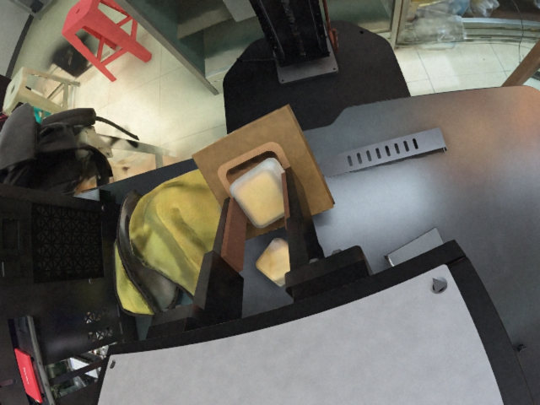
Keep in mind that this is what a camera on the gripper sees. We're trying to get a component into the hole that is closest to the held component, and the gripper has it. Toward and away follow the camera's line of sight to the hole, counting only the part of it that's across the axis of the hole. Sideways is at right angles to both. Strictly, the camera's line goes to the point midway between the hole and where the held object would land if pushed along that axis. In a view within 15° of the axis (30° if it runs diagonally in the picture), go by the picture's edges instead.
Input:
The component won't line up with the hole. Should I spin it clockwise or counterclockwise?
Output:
Spin it 9° clockwise.

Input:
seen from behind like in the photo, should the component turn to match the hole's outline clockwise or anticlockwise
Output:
clockwise

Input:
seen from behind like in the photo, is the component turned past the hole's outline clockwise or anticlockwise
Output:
anticlockwise

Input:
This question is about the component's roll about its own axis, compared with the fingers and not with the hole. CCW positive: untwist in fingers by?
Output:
-6°

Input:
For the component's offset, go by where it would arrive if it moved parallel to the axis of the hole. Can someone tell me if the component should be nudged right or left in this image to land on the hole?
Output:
It should be nudged left.

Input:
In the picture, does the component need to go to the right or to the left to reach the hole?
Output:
It needs to go to the left.
